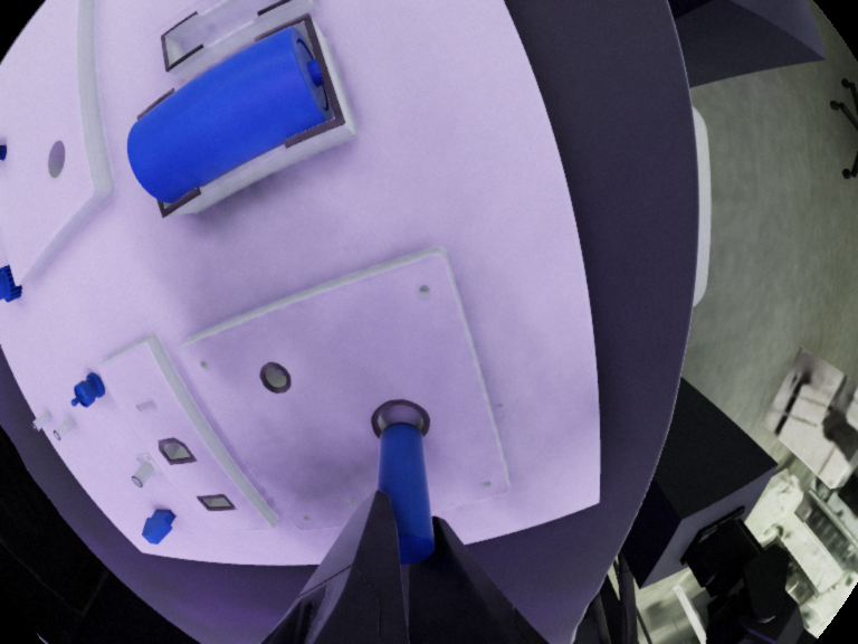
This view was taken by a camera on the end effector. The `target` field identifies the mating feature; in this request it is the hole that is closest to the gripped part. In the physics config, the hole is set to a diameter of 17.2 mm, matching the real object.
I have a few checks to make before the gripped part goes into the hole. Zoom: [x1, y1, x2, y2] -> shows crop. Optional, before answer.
[320, 400, 530, 610]
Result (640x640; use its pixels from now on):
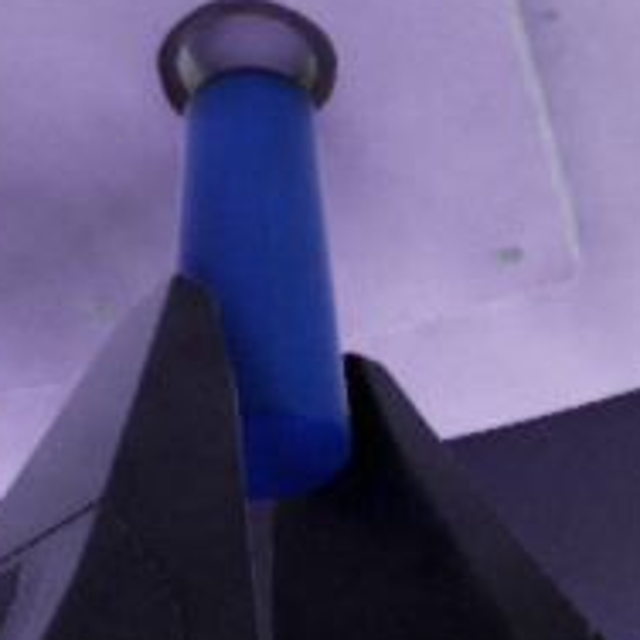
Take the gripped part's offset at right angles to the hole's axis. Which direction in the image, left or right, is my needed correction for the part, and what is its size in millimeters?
Left, 1 mm
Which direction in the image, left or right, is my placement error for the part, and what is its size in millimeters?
Right, 1 mm
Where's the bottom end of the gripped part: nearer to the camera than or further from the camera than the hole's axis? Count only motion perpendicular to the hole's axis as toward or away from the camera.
Further
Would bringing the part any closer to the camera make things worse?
No
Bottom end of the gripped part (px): x=250, y=116
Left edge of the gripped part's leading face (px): x=183, y=113
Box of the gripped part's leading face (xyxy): [184, 63, 315, 164]
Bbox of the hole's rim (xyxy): [177, 14, 317, 123]
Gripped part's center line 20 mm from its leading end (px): x=252, y=229
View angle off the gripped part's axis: 38°
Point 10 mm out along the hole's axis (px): x=244, y=123
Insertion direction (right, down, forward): [-0.03, -0.35, 0.94]
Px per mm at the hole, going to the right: 8.2
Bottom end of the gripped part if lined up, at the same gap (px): x=246, y=86
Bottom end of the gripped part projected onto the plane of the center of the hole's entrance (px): x=250, y=100
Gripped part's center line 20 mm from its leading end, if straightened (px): x=244, y=232
